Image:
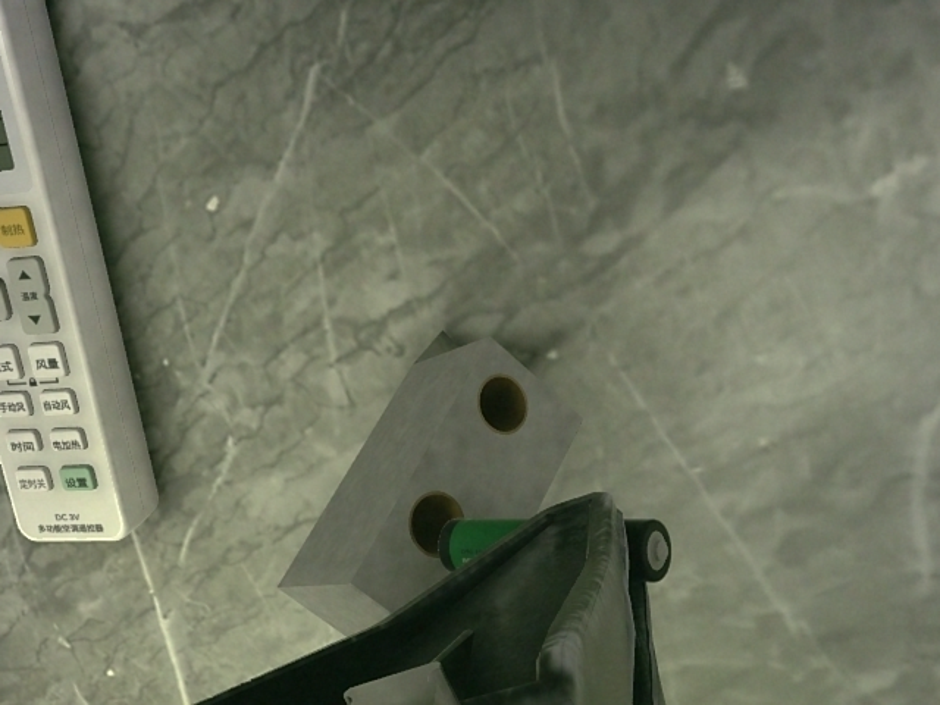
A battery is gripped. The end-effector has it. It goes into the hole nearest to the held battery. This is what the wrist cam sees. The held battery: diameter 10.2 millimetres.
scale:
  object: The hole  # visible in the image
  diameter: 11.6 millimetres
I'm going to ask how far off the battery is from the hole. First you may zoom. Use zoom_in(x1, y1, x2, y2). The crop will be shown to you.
zoom_in(350, 430, 560, 640)
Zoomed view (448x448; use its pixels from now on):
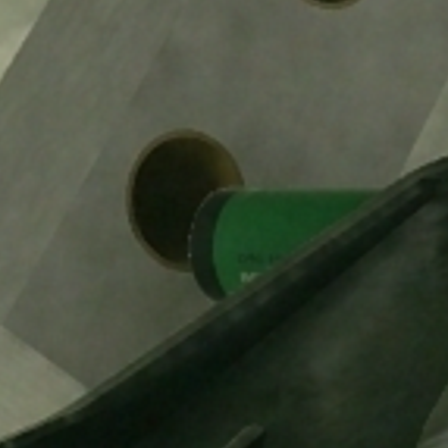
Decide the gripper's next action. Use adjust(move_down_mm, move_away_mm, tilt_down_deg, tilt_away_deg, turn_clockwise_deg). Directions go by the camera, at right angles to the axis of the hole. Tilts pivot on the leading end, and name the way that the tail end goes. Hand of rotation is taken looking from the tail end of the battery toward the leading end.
adjust(-4.4, 2.5, -5, -17, 0)
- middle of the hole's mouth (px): (187, 200)
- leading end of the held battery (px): (221, 246)
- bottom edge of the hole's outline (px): (193, 264)
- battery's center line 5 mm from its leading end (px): (265, 247)
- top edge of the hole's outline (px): (180, 136)
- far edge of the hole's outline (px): (240, 194)
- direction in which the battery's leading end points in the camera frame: [-0.77, 0.09, 0.63]
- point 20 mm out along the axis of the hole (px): (310, 184)
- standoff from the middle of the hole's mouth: 9.0 mm
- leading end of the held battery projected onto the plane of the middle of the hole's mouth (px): (168, 251)
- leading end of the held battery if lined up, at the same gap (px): (240, 193)
